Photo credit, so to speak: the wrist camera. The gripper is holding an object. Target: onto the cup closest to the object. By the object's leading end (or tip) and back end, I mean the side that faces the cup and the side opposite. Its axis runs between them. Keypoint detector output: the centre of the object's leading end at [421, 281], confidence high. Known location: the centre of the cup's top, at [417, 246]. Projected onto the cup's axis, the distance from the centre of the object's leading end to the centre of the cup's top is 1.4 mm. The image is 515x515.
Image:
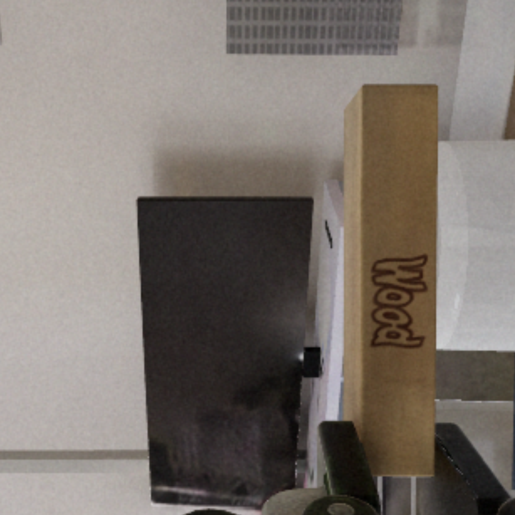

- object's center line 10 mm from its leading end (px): [372, 281]
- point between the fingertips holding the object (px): [385, 466]
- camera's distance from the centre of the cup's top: 17.7 cm
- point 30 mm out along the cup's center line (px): [278, 245]
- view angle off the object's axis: 77°
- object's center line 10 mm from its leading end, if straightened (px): [373, 281]
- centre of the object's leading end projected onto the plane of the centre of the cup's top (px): [428, 281]
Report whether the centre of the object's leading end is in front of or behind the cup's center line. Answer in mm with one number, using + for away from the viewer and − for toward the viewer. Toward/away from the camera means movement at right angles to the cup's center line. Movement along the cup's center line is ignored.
-9.5
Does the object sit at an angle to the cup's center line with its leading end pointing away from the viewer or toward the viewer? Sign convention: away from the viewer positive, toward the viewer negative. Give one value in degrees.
-1
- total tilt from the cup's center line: 1°
